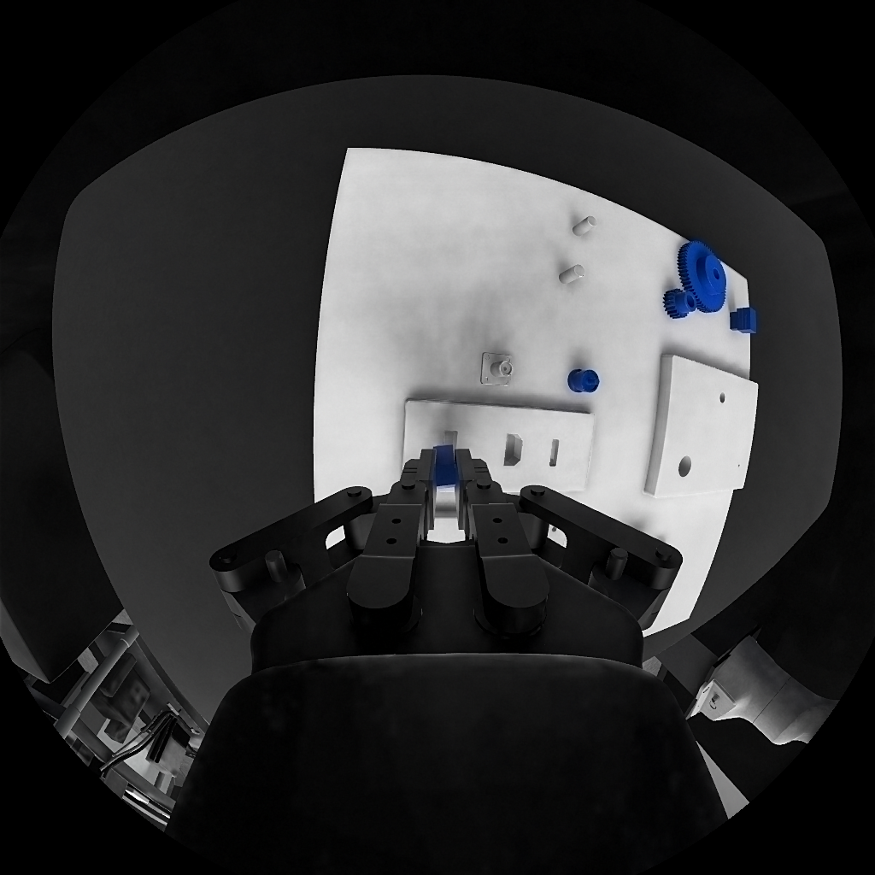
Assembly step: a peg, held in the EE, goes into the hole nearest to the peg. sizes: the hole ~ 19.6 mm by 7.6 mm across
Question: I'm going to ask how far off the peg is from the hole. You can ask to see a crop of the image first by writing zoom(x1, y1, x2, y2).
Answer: zoom(390, 410, 490, 510)
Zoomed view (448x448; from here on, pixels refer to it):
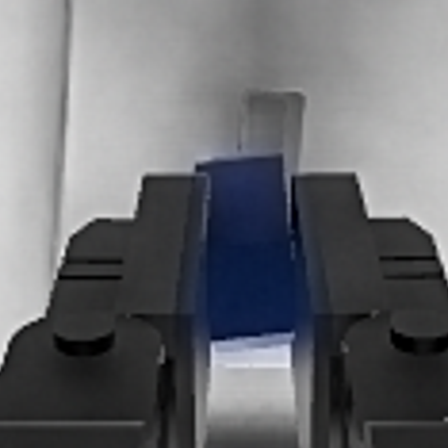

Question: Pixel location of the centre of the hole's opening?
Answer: [268, 170]

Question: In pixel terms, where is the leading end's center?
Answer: [249, 231]

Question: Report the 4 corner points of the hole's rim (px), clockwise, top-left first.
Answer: [243, 89], [305, 92], [293, 249], [232, 248]

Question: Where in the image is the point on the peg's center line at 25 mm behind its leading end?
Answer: [250, 288]

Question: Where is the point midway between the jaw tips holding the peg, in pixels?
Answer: [250, 286]

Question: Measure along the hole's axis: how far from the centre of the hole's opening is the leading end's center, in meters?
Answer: 0.007 m

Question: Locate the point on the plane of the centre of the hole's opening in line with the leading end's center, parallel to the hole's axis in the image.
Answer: [239, 217]

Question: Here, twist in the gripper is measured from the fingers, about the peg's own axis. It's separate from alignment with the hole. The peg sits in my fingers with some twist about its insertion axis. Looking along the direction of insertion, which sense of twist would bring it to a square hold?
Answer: Clockwise

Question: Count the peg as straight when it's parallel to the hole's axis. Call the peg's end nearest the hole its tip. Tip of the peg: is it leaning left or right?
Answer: Right.

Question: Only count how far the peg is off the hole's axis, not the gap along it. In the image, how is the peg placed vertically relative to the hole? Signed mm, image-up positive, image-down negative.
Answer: -6 mm

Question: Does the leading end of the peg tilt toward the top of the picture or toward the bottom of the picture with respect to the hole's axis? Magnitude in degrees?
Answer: Down, 0.8°

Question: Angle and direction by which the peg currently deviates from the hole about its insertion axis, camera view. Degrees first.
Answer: 11.0° counterclockwise

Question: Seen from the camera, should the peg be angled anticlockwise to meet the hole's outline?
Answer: No

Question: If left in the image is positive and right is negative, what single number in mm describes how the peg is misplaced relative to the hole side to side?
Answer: +4 mm

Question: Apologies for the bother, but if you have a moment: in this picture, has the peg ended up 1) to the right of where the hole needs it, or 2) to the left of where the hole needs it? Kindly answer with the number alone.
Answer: 2

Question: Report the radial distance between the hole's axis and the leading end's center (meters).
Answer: 0.007 m

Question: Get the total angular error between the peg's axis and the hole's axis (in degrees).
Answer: 10.0°
